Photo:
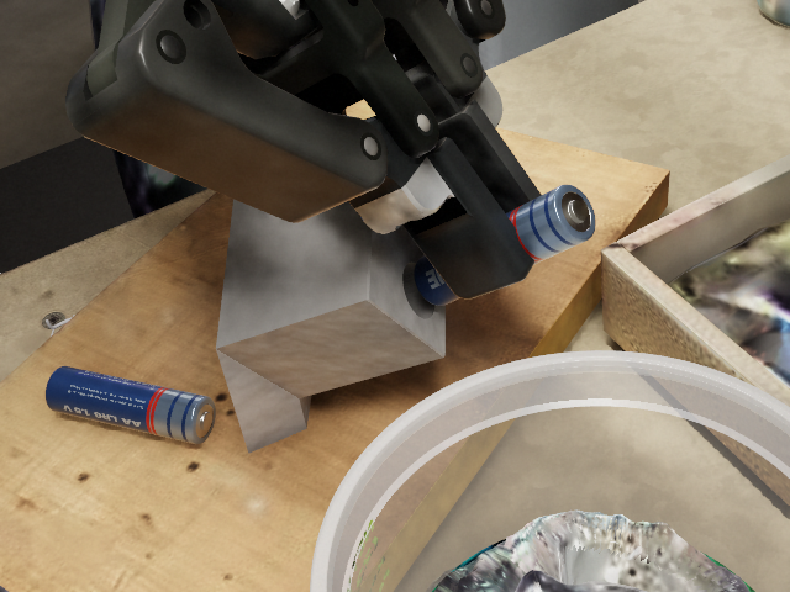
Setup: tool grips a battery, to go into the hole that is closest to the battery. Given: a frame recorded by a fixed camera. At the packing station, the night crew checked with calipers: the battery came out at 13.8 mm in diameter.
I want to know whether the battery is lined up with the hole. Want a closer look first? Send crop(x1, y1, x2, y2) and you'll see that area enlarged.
crop(320, 120, 630, 430)
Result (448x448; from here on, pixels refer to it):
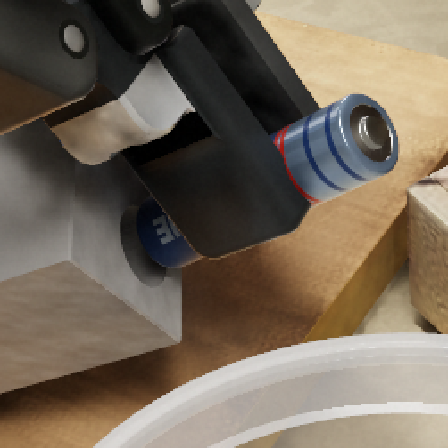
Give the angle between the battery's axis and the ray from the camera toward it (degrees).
46.7°
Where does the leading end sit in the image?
(164, 232)
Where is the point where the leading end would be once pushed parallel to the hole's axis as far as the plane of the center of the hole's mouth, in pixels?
(152, 236)
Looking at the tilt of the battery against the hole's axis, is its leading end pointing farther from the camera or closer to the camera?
farther
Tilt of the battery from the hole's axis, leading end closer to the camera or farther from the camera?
farther
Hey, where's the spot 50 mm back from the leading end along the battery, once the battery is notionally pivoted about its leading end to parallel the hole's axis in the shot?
(424, 148)
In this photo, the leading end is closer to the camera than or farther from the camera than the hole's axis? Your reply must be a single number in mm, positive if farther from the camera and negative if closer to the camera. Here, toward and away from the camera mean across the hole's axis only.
4
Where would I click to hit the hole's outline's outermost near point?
(123, 253)
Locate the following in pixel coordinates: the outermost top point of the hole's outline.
(130, 205)
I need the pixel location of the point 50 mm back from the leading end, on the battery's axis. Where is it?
(374, 131)
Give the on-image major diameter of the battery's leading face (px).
78 px
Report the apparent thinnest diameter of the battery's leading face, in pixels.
53 px
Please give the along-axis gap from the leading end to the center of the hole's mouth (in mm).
2 mm
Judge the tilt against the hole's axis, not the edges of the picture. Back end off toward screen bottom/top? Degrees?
Toward screen top, 5.7°
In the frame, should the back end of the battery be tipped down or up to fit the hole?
down
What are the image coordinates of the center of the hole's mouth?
(143, 246)
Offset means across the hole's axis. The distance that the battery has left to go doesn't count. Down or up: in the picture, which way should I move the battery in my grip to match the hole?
down
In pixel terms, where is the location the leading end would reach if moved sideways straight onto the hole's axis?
(155, 242)
